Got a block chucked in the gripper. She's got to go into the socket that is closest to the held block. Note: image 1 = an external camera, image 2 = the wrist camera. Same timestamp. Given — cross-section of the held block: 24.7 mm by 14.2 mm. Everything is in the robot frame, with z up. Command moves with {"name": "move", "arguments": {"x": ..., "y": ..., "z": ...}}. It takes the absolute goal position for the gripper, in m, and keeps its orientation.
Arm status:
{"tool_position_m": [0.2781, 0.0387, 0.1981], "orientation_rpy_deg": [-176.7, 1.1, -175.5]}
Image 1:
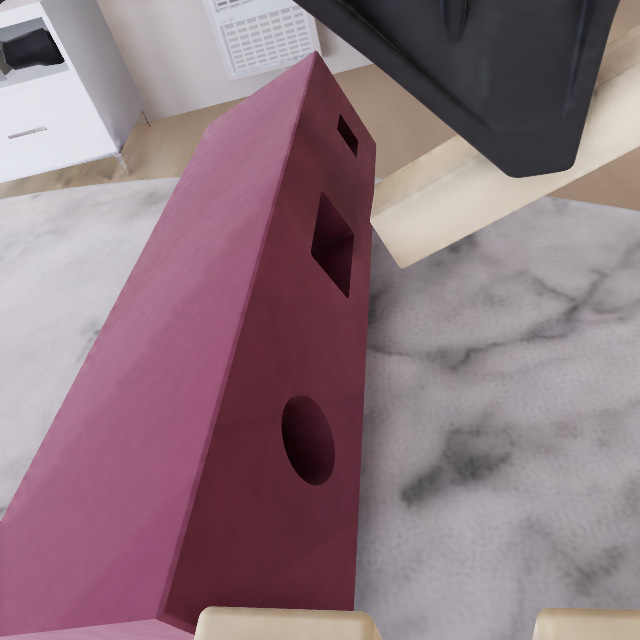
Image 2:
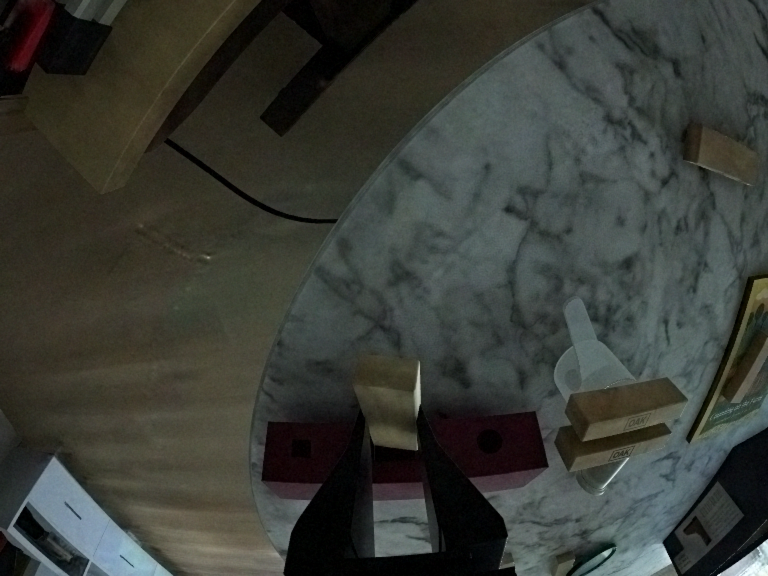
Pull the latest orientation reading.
[-176.7, 1.1, -175.5]
